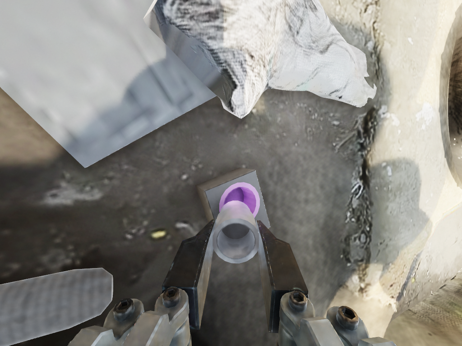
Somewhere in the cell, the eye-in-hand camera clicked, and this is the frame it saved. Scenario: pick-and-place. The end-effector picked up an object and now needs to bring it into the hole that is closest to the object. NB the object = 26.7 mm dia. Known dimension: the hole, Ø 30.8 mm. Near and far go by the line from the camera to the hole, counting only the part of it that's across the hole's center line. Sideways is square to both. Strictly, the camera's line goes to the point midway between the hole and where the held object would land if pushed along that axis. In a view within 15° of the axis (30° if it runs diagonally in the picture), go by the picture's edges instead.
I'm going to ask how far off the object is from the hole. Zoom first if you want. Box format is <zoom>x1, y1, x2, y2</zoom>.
<zoom>140, 140, 310, 310</zoom>
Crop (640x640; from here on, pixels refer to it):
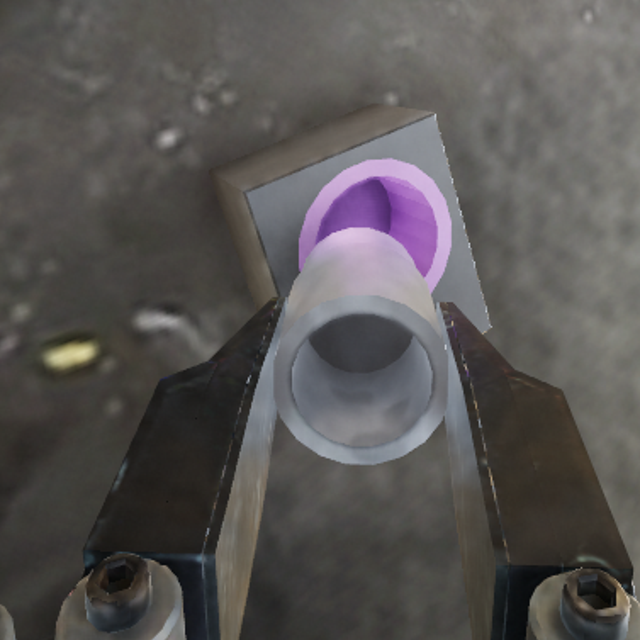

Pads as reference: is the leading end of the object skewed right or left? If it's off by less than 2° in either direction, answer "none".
none

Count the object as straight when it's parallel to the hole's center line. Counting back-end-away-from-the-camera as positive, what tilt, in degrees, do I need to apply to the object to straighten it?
20 degrees

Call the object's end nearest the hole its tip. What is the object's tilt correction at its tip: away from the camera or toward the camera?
The tip needs 20° toward the camera.

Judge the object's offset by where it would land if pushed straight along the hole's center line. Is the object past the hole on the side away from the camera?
No

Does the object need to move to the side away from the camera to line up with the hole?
Yes

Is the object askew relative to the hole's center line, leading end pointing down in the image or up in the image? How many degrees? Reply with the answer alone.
16° up

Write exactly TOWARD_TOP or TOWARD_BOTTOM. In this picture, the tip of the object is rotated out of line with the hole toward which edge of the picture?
TOWARD_TOP
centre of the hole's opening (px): (378, 244)
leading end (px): (359, 284)
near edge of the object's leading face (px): (311, 249)
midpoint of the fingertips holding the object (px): (362, 311)
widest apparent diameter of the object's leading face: 118 px
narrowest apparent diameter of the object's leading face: 112 px
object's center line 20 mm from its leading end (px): (360, 325)
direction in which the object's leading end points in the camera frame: [0.01, -0.14, 0.99]
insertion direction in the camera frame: [-0.42, -0.10, 0.90]
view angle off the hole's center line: 31°
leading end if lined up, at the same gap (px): (407, 259)
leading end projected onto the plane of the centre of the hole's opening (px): (333, 266)
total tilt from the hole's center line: 25°
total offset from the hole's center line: 11.8 mm
